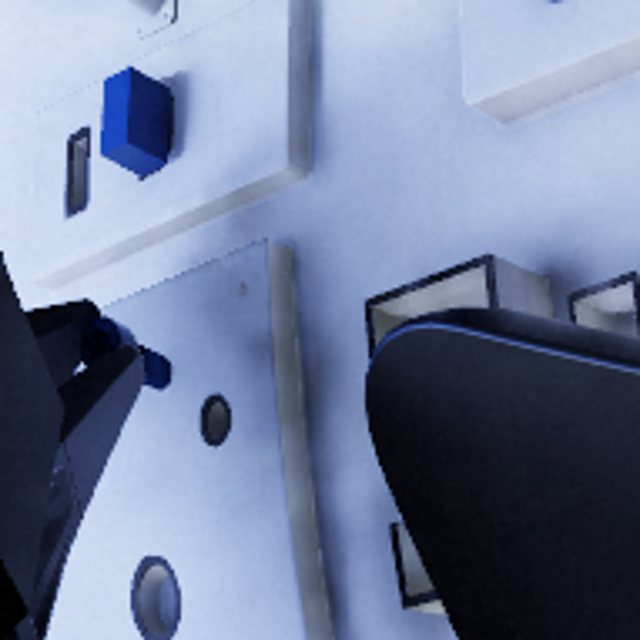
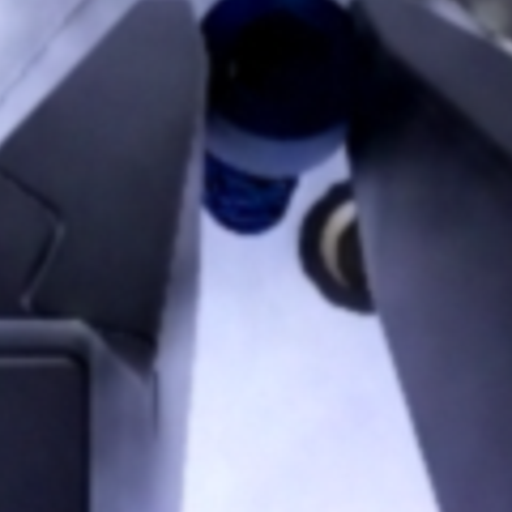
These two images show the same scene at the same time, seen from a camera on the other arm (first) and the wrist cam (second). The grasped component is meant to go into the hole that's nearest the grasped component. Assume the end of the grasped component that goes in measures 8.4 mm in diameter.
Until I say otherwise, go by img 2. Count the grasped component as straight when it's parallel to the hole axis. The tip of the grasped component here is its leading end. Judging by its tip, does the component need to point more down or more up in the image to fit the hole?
up
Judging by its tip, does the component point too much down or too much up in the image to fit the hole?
down
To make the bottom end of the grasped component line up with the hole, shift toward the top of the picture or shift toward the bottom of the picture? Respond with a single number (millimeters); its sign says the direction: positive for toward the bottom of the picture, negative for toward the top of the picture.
3
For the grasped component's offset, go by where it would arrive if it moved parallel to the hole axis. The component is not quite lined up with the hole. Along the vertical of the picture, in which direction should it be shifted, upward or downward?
Downward
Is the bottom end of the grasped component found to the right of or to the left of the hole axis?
left
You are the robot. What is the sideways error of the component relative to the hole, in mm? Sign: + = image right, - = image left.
-9 mm
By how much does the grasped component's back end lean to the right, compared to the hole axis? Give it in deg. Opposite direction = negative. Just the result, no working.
17
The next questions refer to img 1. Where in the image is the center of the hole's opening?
(215, 420)
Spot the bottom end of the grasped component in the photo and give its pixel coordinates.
(159, 372)
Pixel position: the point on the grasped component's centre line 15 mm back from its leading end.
(128, 358)
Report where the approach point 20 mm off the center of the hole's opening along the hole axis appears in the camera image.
(155, 401)
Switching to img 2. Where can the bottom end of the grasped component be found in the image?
(244, 190)
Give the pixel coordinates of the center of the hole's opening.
(366, 244)
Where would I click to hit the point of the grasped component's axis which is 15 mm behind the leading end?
(259, 130)
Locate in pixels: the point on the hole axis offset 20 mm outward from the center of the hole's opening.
(334, 219)
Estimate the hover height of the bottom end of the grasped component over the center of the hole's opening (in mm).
15
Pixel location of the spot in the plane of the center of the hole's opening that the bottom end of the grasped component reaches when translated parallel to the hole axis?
(276, 212)
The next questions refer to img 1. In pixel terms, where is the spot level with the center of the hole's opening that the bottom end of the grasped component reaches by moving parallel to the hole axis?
(204, 387)
